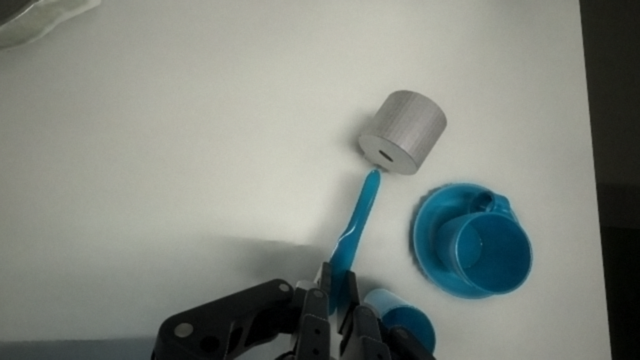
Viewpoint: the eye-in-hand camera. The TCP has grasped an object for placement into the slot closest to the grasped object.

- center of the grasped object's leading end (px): (376, 170)
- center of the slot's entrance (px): (386, 156)
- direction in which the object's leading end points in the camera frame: [0.38, -0.91, 0.18]
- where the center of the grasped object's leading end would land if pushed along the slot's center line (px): (387, 154)

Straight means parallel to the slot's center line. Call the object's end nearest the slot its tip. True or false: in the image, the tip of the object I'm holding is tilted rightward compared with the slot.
False
